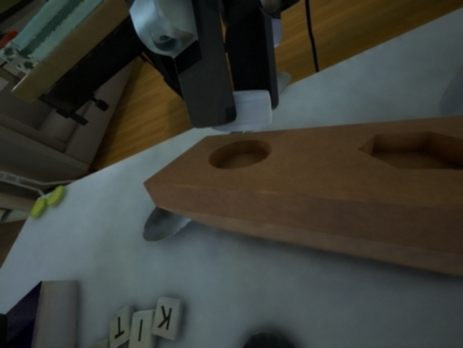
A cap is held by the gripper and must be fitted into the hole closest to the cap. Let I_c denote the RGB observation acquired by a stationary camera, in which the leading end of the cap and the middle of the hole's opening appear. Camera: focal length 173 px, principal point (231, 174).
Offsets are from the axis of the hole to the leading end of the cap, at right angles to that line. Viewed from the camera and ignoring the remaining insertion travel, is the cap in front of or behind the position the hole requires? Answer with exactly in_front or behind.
behind

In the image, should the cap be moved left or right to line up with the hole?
Left

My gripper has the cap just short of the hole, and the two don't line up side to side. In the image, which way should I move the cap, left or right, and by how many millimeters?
Left, 3.0 mm

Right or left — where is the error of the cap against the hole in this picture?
Right

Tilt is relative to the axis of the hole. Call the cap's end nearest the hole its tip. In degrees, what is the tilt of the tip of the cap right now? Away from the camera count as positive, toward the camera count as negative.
-2°

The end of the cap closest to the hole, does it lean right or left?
It leans left.
